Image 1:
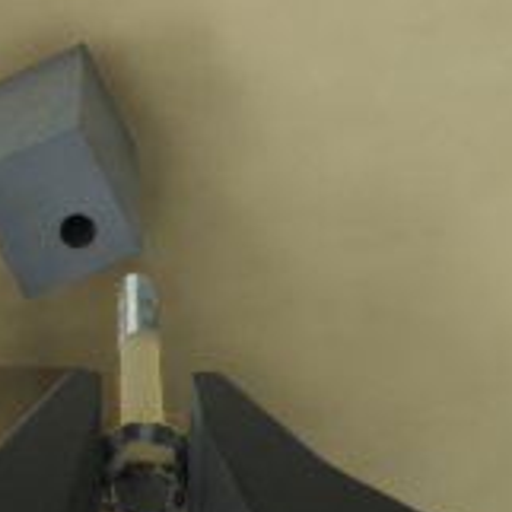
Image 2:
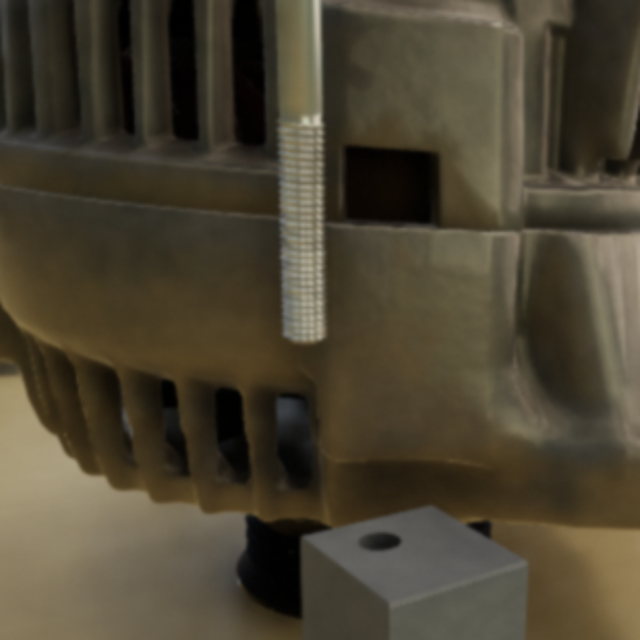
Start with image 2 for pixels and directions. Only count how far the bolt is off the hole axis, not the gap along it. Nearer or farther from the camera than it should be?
nearer

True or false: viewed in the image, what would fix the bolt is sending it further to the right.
True

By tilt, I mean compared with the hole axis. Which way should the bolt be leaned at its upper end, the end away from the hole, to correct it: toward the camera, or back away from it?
Back away from it

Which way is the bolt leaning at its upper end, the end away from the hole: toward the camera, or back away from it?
Toward the camera
